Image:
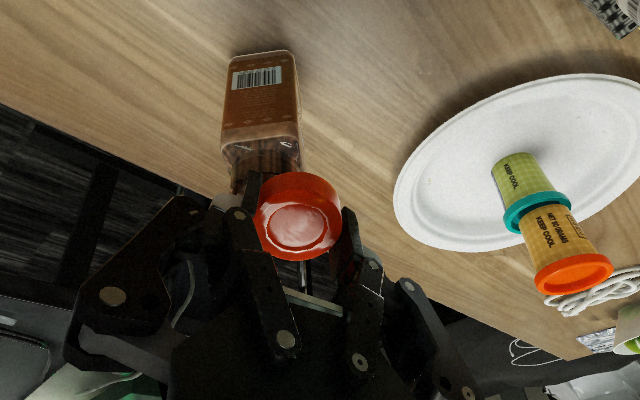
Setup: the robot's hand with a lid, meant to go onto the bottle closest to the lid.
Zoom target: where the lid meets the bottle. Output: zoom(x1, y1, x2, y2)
zoom(180, 90, 410, 320)
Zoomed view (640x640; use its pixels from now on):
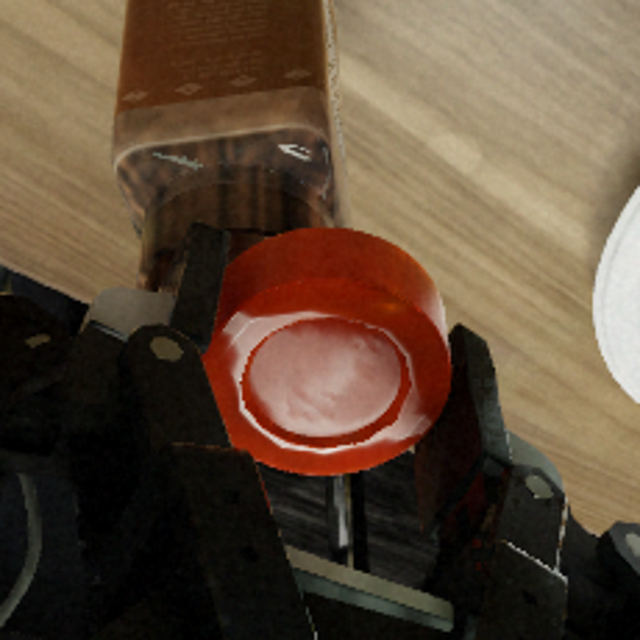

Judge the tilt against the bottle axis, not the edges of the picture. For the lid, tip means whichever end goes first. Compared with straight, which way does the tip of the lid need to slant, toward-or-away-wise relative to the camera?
Toward the camera

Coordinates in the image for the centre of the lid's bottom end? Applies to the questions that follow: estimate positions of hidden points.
(324, 329)

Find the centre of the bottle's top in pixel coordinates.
(237, 294)

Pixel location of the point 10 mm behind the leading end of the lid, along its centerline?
(325, 363)

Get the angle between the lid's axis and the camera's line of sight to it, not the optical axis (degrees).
36

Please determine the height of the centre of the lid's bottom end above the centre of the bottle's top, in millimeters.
9.0

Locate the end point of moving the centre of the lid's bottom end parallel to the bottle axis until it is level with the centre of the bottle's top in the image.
(322, 291)

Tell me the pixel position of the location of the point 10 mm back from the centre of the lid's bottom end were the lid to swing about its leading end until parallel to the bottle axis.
(326, 374)
